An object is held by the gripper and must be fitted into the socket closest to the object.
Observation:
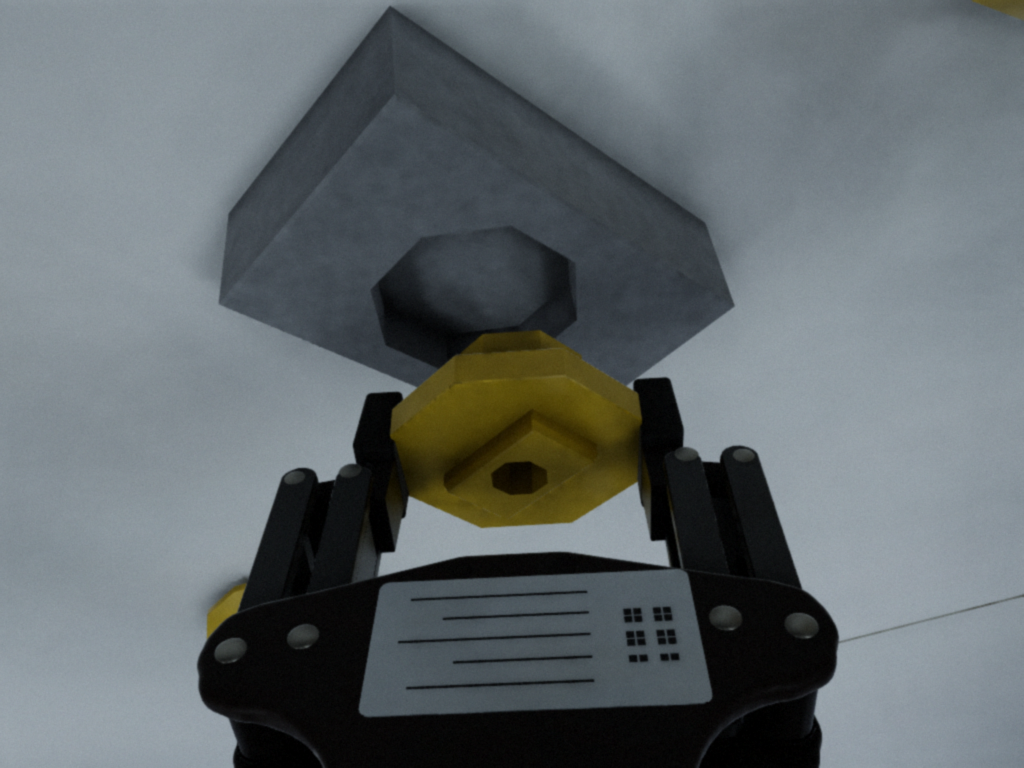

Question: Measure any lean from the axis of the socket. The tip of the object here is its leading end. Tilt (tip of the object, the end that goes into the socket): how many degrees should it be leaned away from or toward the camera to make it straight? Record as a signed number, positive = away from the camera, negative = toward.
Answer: -3°
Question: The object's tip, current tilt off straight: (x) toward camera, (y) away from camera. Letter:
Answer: y
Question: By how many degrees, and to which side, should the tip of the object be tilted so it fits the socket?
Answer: 5° to the left
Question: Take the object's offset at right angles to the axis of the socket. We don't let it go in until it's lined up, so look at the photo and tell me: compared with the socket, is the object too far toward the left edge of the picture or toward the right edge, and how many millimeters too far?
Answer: Toward the right edge, 6.4 mm
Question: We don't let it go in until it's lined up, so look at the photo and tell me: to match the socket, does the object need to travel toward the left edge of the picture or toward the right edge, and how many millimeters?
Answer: Toward the left edge, 6.4 mm
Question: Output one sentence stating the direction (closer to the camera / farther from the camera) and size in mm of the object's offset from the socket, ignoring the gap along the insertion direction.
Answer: The object is 2.3 mm closer to the camera.
